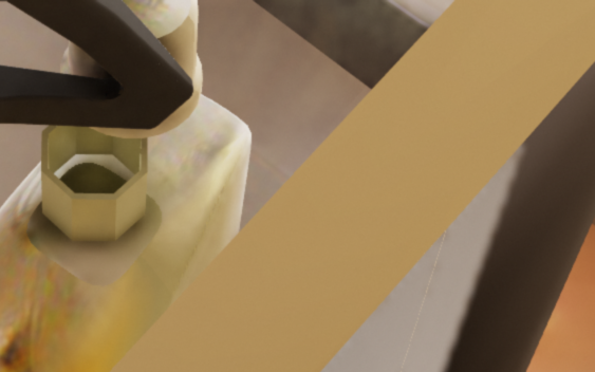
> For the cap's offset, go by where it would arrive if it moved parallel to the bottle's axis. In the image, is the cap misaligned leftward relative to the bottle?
No

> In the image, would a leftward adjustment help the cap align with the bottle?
Yes

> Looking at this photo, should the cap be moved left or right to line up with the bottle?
It should be moved left.

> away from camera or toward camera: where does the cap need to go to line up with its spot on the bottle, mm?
toward camera, 8.0 mm

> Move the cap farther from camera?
No

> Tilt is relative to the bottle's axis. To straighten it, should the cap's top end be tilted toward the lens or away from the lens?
Toward the lens, 12 degrees.

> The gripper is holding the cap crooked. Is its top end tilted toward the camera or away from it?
away

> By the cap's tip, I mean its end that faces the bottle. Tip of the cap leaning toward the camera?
Yes
